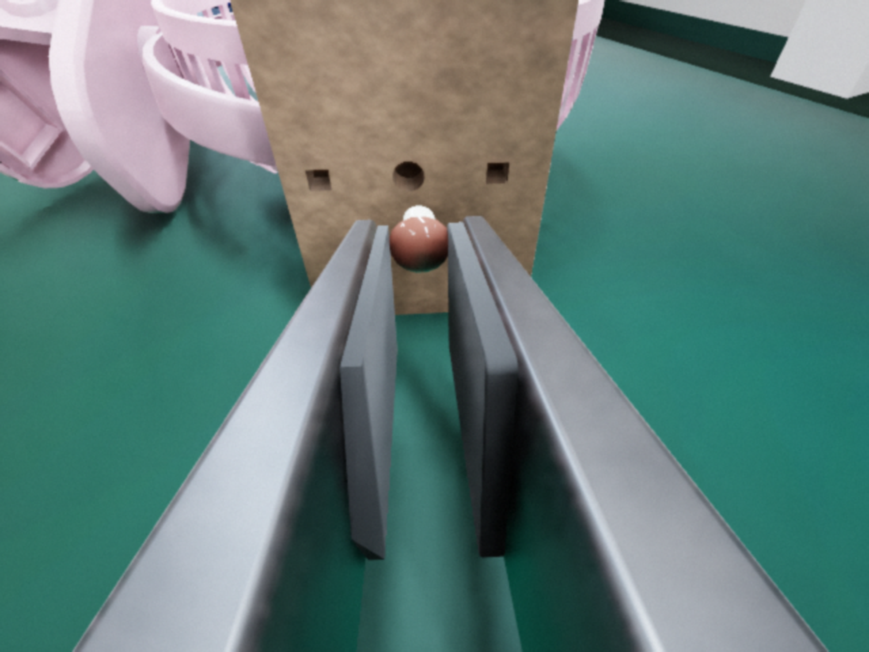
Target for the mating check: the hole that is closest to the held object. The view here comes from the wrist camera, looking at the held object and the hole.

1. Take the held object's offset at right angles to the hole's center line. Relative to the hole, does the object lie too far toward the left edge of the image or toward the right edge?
It lies too far toward the right edge.

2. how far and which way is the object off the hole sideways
2.1 mm right
